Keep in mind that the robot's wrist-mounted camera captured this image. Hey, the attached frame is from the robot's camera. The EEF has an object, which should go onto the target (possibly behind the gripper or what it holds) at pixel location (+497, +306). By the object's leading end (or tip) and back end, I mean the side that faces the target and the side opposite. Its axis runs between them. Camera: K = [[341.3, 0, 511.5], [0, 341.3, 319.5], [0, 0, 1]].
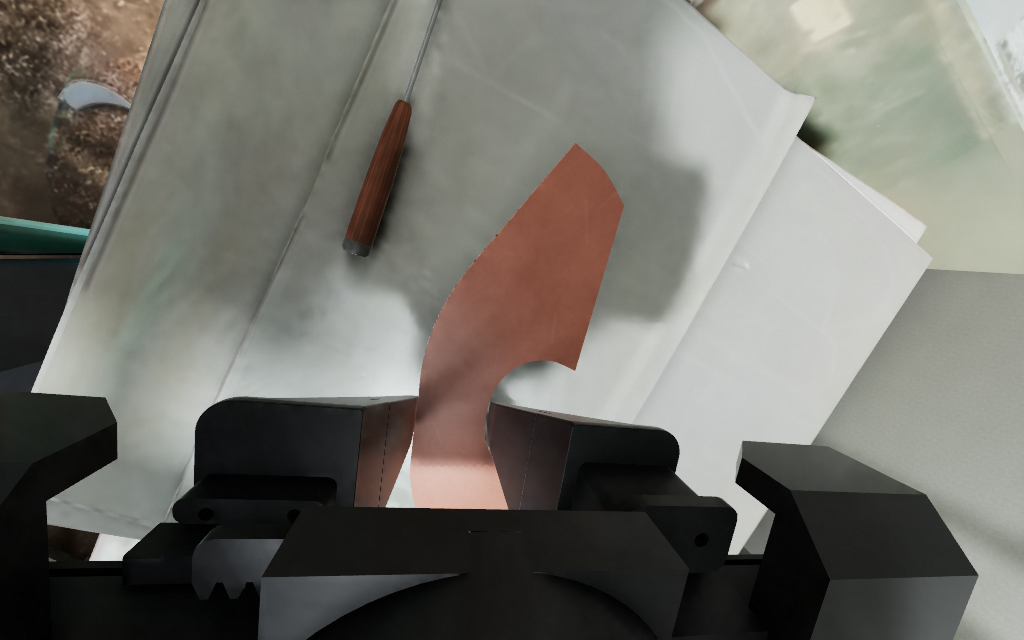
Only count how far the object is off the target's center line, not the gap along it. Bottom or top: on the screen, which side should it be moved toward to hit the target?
top
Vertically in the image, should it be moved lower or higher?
Higher
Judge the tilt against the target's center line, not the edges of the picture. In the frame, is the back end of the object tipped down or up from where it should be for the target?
down
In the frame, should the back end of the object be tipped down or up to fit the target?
up
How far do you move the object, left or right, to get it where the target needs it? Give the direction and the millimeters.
4.2 mm right
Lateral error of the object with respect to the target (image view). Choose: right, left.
Left
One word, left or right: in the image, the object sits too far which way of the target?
left
